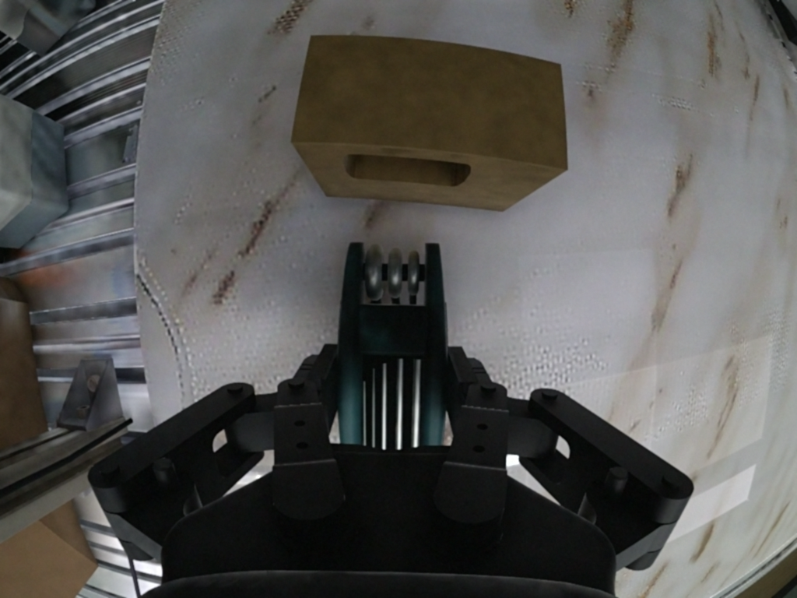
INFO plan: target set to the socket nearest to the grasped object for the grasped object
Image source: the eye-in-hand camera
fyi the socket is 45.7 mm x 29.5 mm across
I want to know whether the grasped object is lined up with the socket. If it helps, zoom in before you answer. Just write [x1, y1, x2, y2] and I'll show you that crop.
[180, 120, 580, 520]
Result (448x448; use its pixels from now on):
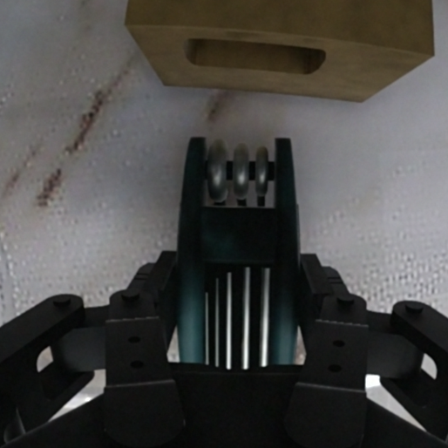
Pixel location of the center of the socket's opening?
(253, 57)
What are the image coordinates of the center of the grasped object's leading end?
(240, 137)
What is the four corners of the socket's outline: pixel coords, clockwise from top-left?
(179, 37), (332, 50), (313, 75), (188, 65)
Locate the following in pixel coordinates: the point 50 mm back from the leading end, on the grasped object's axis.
(238, 282)
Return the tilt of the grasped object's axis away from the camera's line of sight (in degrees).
83 degrees
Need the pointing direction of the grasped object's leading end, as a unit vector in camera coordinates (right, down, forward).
[0.02, -1.00, -0.03]
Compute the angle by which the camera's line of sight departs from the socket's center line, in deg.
72 degrees
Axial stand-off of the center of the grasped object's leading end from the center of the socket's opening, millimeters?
25.9 mm
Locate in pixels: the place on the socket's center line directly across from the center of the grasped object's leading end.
(248, 134)
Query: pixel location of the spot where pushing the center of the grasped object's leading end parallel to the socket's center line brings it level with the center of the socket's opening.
(245, 64)
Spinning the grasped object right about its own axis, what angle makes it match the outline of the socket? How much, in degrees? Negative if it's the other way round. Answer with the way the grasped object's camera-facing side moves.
3
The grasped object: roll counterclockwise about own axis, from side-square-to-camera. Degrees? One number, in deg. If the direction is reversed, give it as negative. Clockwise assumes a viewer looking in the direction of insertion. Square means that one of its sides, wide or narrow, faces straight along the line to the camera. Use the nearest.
2
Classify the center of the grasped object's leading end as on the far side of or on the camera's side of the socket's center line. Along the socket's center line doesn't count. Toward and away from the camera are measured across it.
Far side
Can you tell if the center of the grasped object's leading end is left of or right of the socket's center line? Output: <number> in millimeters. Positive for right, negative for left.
-2.4
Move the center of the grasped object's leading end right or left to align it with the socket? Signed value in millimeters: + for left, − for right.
-2.4
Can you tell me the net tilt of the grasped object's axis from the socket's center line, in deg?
3 degrees
